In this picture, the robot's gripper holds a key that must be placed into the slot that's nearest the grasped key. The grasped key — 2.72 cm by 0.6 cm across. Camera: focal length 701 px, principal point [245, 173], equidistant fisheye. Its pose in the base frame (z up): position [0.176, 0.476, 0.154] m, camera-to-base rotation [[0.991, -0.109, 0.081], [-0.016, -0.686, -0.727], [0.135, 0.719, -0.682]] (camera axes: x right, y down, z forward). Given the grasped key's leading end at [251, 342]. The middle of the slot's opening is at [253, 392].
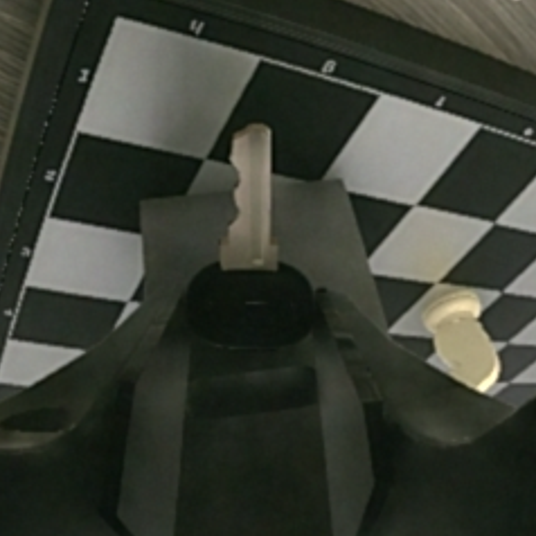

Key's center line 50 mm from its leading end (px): [248, 188]
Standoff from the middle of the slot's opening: 0.0094 m
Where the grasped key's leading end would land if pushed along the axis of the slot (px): [251, 362]
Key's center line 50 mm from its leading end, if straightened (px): [248, 195]
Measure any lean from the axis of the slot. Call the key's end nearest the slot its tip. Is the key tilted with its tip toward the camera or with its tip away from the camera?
It's tilted 2° with its tip toward the camera.
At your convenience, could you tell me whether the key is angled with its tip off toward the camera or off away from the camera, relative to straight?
Toward
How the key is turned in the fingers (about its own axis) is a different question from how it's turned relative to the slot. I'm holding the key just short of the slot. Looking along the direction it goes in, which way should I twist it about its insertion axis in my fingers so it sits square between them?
Counterclockwise
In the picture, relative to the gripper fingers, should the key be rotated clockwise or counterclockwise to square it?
It should be rotated counterclockwise.
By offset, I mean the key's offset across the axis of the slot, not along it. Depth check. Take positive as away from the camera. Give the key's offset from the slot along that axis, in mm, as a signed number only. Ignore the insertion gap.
+8.0
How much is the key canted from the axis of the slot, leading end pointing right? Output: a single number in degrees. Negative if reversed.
0
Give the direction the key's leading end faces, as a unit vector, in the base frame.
[0.00, -1.00, 0.03]
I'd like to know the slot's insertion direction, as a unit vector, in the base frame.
[0.00, -1.00, 0.00]
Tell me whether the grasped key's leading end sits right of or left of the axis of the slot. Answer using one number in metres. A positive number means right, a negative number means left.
-0.0003
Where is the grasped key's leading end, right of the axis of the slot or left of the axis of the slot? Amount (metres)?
Left, 0.0003 m
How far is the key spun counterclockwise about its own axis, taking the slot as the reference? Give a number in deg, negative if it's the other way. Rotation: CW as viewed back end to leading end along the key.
-10
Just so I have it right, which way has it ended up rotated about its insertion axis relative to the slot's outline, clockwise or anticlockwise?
Clockwise
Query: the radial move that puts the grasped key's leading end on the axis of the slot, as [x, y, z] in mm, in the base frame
[-0.7, 0.0, 7.9]
